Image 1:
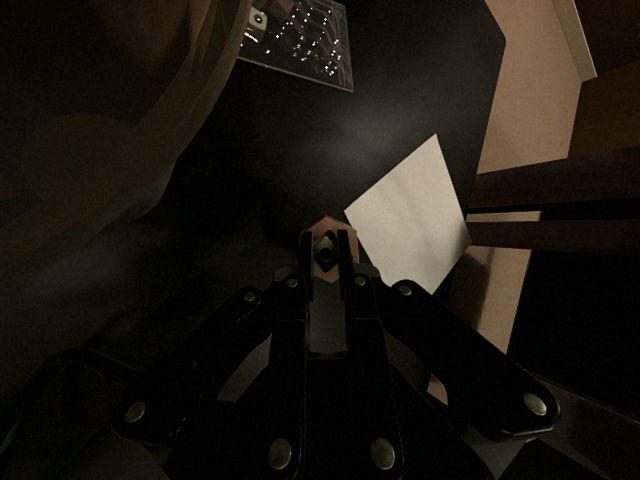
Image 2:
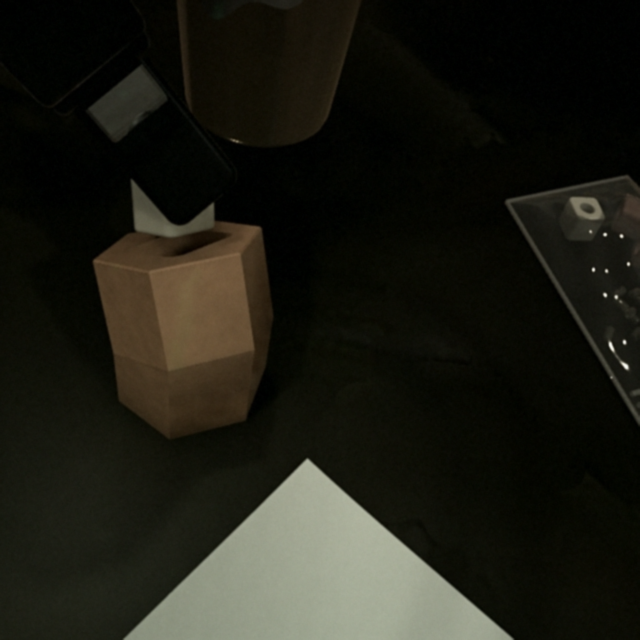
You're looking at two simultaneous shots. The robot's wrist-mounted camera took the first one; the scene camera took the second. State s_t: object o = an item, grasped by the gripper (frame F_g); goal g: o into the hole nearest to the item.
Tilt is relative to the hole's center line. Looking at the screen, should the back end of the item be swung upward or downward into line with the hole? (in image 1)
downward
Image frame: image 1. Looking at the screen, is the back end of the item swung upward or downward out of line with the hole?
upward
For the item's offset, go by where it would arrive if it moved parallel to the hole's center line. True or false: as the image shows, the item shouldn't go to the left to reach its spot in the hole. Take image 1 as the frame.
True
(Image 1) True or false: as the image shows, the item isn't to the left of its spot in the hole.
False
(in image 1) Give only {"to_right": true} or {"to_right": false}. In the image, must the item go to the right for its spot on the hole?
{"to_right": true}
